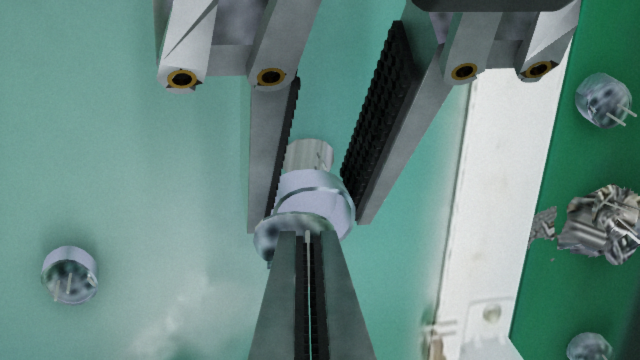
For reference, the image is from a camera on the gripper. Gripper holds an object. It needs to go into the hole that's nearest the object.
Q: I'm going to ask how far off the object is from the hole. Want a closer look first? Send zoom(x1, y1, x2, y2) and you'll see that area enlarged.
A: zoom(170, 100, 380, 310)
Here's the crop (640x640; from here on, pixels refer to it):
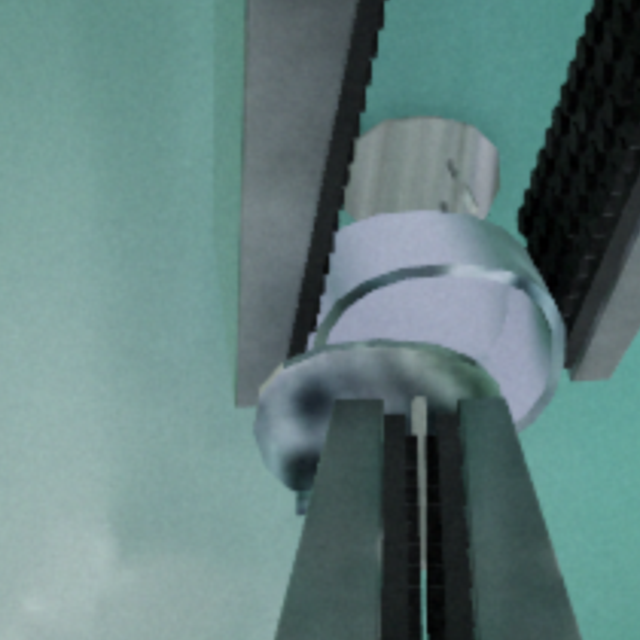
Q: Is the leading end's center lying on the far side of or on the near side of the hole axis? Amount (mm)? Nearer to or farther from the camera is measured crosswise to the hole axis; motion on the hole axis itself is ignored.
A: near side, 5.0 mm
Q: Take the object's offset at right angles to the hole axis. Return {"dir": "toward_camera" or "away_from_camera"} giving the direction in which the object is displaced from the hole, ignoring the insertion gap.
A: {"dir": "toward_camera"}
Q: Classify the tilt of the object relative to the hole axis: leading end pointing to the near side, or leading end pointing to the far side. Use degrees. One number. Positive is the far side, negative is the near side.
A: -4
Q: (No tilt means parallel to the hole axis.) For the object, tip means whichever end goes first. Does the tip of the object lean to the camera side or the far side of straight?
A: It leans to the camera side, by 4°.
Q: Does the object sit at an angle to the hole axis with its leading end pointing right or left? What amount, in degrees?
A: right, 13 degrees
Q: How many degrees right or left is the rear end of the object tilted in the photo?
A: 13° left.
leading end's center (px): (380, 421)
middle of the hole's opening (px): (438, 361)
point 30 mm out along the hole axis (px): (509, 528)
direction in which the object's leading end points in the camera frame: [-0.03, -0.58, 0.81]
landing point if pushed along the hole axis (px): (355, 350)
